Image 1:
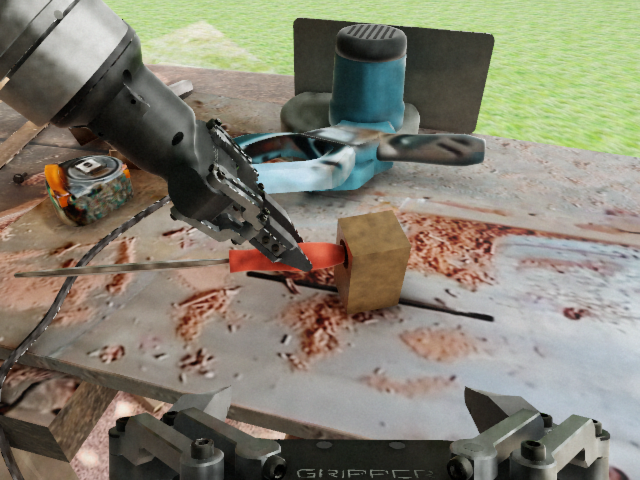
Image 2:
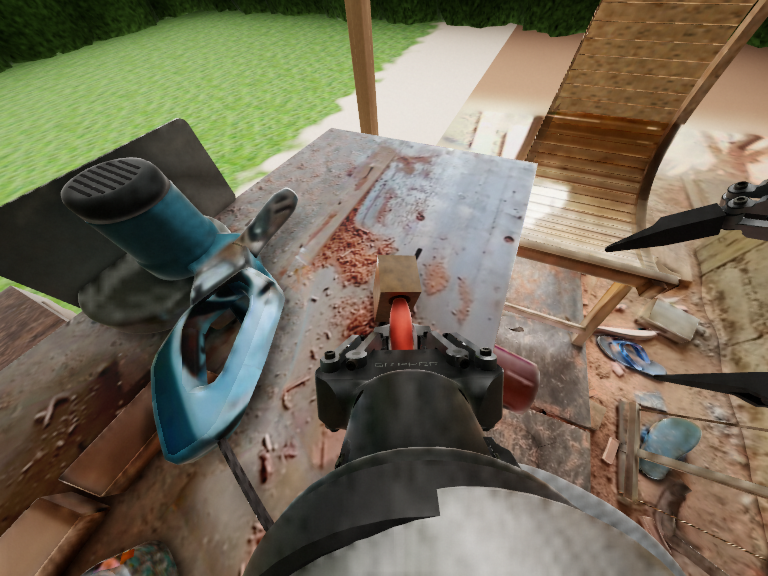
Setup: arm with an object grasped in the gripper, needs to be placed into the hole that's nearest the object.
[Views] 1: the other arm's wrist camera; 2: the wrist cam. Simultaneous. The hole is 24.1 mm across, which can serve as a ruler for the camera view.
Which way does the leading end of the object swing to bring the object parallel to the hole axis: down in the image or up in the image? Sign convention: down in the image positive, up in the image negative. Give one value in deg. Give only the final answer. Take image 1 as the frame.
-6
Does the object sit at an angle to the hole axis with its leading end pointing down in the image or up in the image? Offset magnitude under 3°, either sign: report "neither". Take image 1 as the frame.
Down
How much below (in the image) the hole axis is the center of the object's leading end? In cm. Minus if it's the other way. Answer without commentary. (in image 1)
-0.02
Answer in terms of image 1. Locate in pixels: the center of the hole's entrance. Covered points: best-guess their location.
(343, 253)
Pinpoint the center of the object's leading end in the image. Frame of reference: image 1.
(342, 253)
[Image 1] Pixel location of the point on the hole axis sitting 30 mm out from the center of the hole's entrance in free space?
(307, 260)
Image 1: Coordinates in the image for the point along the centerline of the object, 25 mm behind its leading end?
(311, 255)
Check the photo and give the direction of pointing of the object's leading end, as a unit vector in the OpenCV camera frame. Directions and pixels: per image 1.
[0.98, -0.06, 0.19]
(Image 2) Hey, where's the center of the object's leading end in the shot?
(399, 301)
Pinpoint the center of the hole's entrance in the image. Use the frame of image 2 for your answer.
(399, 300)
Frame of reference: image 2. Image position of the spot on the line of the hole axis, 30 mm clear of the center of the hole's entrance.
(402, 327)
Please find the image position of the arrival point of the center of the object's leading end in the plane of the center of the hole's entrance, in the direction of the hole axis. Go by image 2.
(399, 300)
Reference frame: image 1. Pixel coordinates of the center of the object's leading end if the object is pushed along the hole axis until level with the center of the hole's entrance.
(344, 253)
